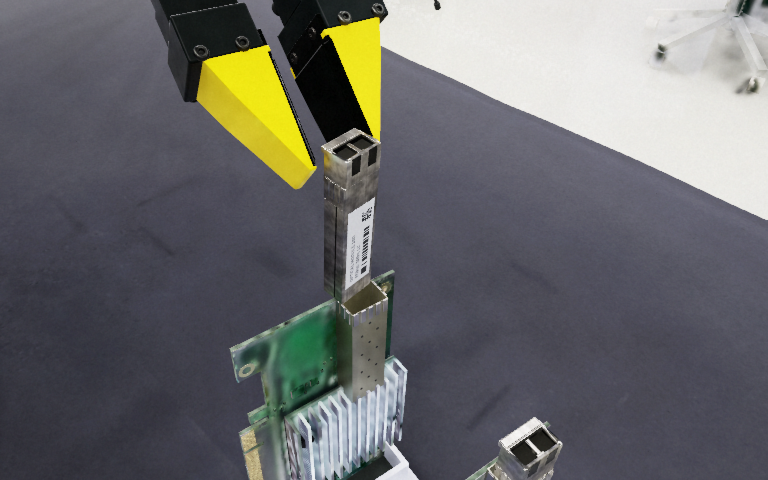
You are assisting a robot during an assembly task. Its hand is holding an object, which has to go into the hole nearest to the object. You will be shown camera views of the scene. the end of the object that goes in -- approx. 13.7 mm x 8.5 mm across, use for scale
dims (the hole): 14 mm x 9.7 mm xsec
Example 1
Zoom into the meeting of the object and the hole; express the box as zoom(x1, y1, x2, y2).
zoom(280, 180, 490, 390)
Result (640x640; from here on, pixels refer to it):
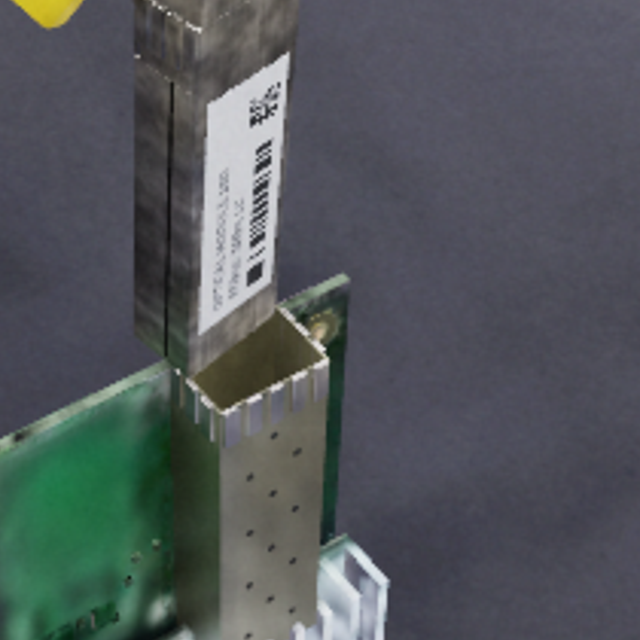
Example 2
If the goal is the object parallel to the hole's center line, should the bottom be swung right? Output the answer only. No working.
yes
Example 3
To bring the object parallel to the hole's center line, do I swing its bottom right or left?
right
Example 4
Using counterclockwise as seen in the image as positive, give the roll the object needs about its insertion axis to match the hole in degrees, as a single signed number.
-12
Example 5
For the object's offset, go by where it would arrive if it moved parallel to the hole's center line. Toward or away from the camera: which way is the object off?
Toward the camera
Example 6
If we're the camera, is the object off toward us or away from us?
toward us
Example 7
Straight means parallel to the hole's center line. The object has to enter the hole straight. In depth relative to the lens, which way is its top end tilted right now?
Toward the lens
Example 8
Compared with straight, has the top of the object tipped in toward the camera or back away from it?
It has tipped 3 degrees in toward the camera.
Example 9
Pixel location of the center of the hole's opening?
(249, 358)
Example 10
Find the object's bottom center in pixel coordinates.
(204, 327)
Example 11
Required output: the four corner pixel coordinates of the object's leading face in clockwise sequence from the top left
(130, 340), (220, 274), (276, 315), (187, 384)
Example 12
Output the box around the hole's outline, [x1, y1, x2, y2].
[171, 306, 326, 412]
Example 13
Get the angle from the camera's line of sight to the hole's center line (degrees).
43°
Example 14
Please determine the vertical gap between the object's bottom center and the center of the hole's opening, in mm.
6 mm
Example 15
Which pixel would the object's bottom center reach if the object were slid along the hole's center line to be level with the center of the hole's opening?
(204, 368)
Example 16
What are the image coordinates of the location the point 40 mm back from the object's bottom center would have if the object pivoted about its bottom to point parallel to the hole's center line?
(201, 28)
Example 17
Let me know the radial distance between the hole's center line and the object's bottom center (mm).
5 mm
